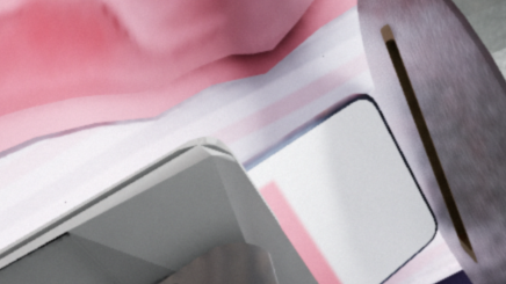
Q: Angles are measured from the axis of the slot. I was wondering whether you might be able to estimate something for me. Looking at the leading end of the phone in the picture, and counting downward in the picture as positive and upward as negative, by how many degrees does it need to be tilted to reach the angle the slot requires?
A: +13°
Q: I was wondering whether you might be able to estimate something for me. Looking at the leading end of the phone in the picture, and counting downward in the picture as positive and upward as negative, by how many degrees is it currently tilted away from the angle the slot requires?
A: -13°
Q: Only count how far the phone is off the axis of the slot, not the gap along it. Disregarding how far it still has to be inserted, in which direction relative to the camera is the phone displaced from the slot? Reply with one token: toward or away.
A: away
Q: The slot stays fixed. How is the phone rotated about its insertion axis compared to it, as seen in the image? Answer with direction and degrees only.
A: clockwise 7 degrees
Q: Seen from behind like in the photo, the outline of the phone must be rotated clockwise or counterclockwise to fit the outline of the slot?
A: counterclockwise
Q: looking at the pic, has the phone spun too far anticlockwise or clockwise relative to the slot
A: clockwise
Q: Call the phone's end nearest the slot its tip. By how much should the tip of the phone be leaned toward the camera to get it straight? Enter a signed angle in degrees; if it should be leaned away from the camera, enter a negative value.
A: 12°
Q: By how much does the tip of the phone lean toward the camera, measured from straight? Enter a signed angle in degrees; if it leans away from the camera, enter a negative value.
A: -12°
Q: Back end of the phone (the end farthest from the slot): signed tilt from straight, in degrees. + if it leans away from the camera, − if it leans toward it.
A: -12°
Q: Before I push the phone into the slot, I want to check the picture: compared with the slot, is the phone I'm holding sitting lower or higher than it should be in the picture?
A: lower
